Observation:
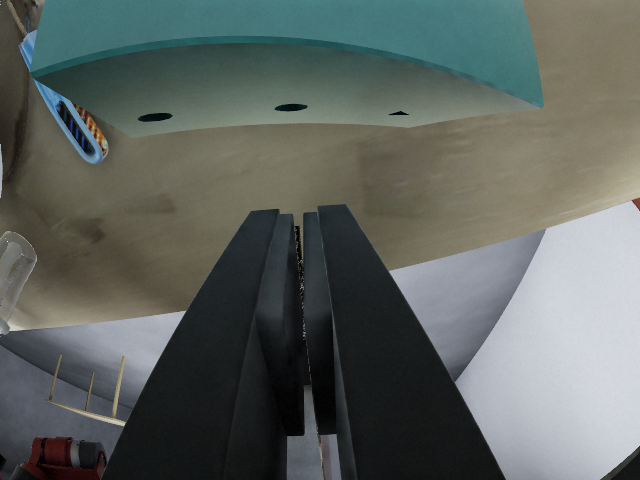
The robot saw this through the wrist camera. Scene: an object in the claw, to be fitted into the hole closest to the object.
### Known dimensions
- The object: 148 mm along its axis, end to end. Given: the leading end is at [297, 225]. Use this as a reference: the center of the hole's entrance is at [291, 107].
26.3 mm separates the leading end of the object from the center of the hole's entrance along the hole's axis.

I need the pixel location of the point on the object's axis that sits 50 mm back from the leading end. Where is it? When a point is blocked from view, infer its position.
[313, 384]
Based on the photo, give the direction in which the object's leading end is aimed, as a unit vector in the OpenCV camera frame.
[-0.06, -0.94, -0.32]
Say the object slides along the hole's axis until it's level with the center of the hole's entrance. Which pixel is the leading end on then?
[289, 108]
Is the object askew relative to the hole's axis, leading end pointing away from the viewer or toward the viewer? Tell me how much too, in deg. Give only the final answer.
Toward, 5 deg
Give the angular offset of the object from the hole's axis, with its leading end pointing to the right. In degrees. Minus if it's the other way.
0
